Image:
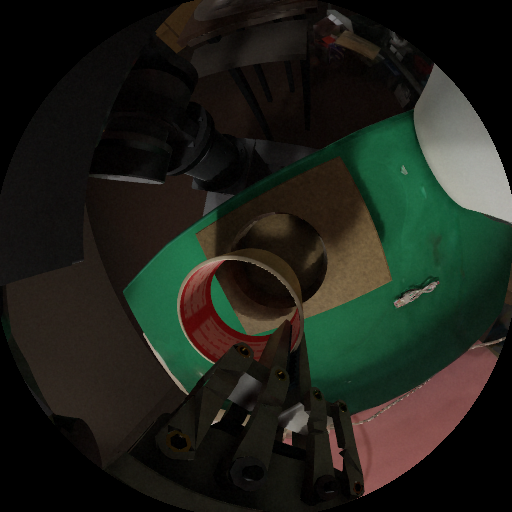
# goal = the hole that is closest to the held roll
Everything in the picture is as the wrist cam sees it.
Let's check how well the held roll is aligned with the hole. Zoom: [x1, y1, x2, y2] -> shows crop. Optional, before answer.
[110, 160, 380, 430]
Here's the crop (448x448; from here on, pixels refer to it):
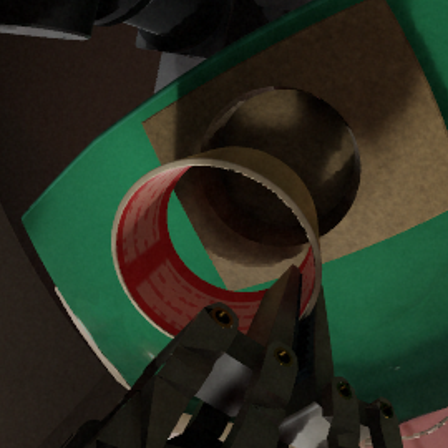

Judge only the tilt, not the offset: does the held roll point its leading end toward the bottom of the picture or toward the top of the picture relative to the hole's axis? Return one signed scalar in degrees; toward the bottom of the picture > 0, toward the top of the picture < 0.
+3.6

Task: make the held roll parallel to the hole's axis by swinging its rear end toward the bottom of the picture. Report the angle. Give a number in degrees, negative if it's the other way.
+3.6

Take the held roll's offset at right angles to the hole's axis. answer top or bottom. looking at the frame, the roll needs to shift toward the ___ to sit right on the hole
top

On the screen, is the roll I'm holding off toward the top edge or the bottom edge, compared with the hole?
bottom

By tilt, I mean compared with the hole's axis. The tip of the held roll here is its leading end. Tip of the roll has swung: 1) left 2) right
1

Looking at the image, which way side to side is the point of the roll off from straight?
Left

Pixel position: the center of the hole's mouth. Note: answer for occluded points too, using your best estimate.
[276, 171]

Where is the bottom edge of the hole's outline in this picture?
[274, 246]

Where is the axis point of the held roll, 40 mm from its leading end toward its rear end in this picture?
[212, 261]

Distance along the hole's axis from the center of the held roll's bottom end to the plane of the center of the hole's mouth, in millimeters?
Can't tell exactly from this far: probably 5 to 21 mm. A closer look would help.

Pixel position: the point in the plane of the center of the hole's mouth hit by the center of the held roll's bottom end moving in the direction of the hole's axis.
[242, 219]
